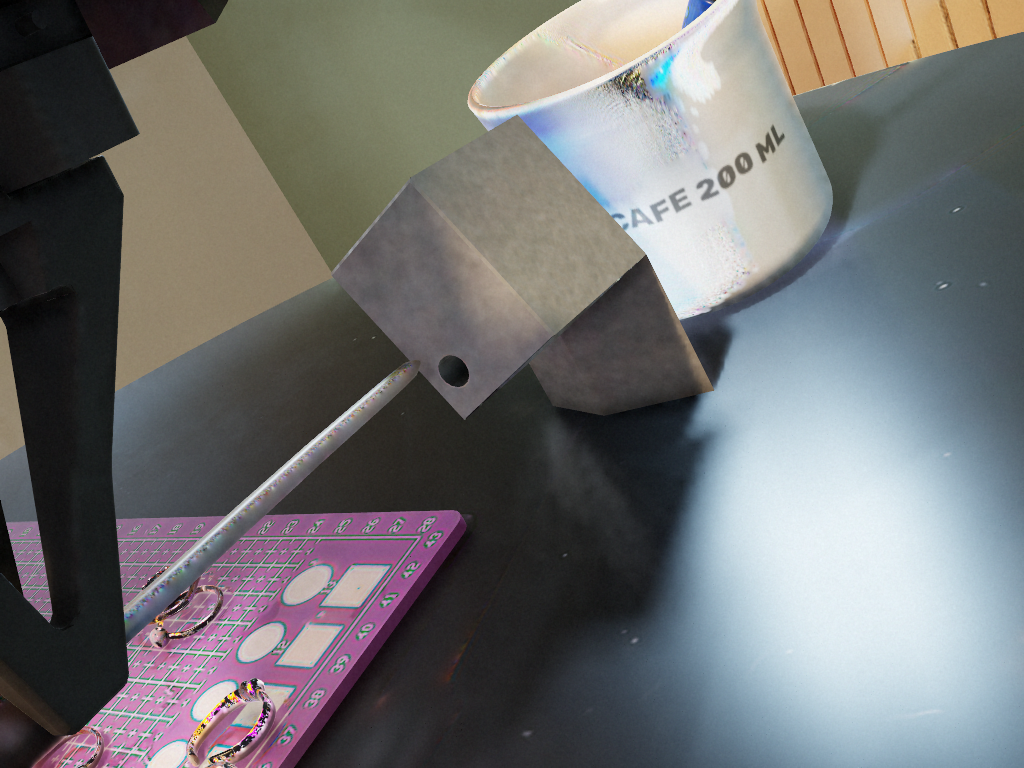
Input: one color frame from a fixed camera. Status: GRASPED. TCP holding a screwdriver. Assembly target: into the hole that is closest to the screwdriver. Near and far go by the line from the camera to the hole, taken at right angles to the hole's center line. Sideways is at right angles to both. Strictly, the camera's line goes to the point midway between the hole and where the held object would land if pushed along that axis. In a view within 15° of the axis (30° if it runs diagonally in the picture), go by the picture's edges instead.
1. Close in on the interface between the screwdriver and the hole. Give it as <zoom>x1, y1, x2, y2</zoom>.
<zoom>340, 270, 550, 480</zoom>
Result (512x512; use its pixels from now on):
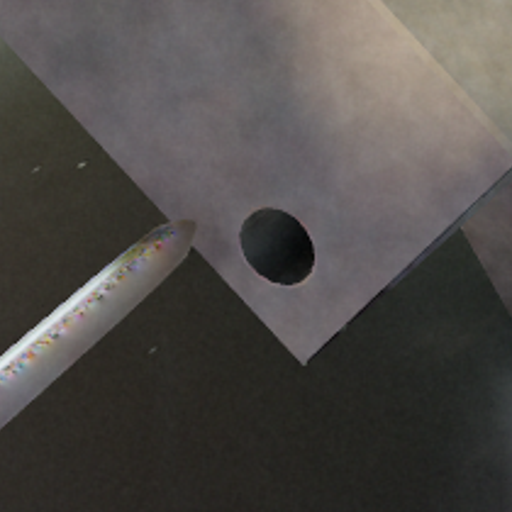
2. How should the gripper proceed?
Move the screwdriver 6.1 mm down in the image and 1.6 mm towards the camera. Then push it straight in.
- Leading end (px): (193, 223)
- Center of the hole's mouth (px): (276, 246)
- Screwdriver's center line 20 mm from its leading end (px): (64, 333)
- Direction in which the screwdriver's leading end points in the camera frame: [0.48, -0.46, 0.75]
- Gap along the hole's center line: 4.8 mm
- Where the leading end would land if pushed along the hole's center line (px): (222, 200)
